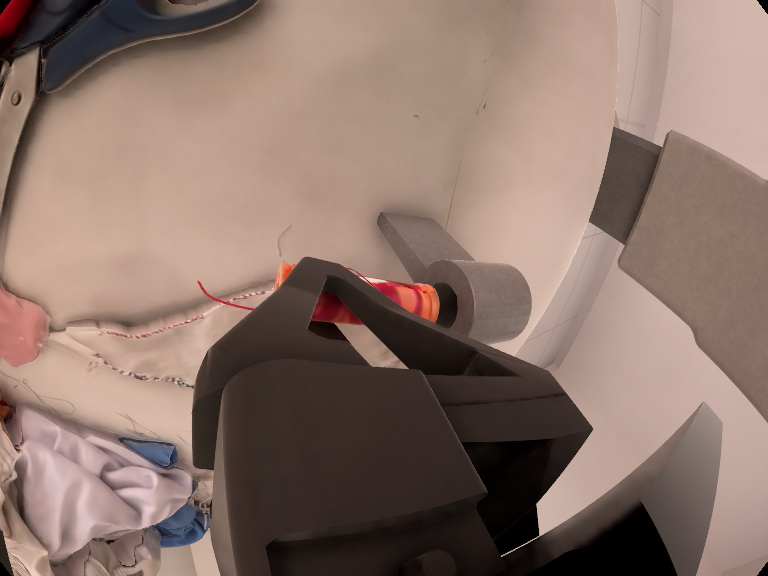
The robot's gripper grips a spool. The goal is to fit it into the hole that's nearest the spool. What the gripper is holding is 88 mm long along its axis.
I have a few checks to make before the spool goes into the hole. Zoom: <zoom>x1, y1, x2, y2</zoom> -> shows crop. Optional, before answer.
<zoom>280, 200, 520, 440</zoom>
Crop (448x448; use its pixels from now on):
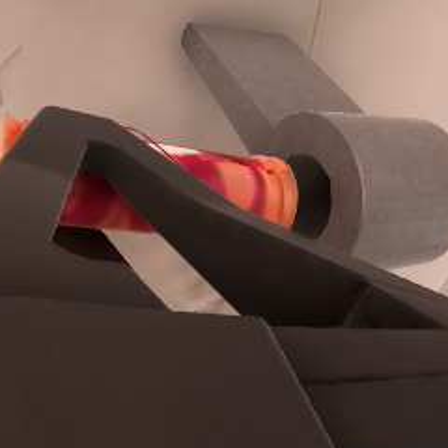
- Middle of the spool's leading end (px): (274, 202)
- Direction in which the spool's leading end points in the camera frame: [0.89, 0.13, 0.44]
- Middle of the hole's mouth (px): (301, 198)
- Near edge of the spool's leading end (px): (300, 200)
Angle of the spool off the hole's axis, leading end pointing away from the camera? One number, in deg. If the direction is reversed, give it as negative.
-3
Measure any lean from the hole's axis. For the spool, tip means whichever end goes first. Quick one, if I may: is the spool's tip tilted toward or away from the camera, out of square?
Toward
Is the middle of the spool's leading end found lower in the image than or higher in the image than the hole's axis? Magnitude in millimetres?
1 mm lower
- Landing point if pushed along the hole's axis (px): (300, 200)
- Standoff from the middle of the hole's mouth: 7 mm
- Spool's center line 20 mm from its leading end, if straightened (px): (194, 206)
